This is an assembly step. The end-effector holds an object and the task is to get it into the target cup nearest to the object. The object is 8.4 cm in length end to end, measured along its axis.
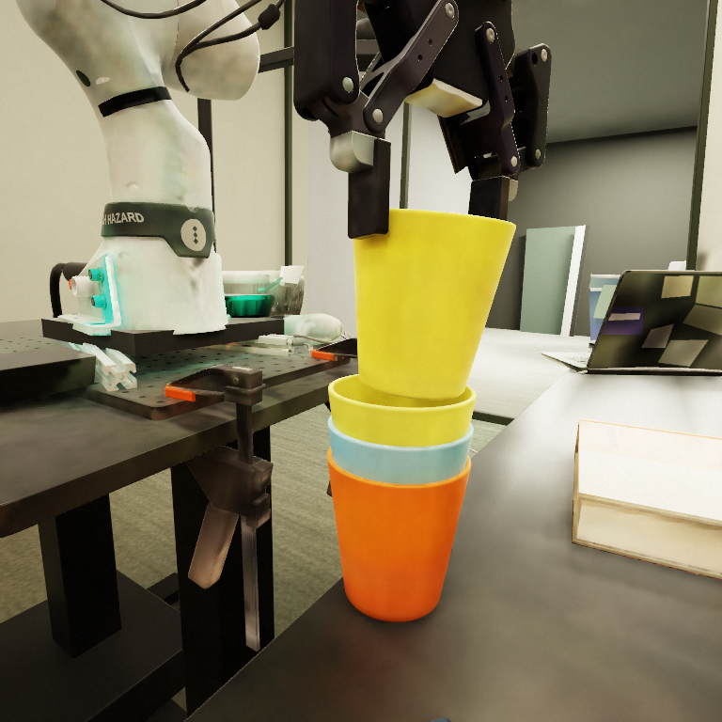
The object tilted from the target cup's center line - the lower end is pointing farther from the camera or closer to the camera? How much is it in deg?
Farther, 2°

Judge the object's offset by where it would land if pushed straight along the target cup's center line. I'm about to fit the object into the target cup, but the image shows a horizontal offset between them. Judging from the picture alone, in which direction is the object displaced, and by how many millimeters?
Right, 4.9 mm.

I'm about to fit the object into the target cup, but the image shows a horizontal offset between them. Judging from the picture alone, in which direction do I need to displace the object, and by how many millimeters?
Left, 4.9 mm.

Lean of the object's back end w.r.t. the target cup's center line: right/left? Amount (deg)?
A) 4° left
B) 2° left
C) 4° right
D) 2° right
C

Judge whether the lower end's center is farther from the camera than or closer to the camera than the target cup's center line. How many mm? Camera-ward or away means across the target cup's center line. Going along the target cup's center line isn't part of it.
Hard to tell from this view: somewhere between 5.0 mm closer and 5.0 mm farther. I'd look again from closer, or from another side.
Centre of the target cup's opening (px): (401, 387)
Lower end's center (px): (410, 384)
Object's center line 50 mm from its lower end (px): (422, 289)
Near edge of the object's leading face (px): (410, 400)
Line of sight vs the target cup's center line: 76°
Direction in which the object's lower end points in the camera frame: [-0.10, 0.97, 0.23]
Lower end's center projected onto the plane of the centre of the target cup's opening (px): (410, 389)
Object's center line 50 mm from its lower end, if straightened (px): (415, 288)
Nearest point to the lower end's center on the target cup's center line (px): (401, 382)
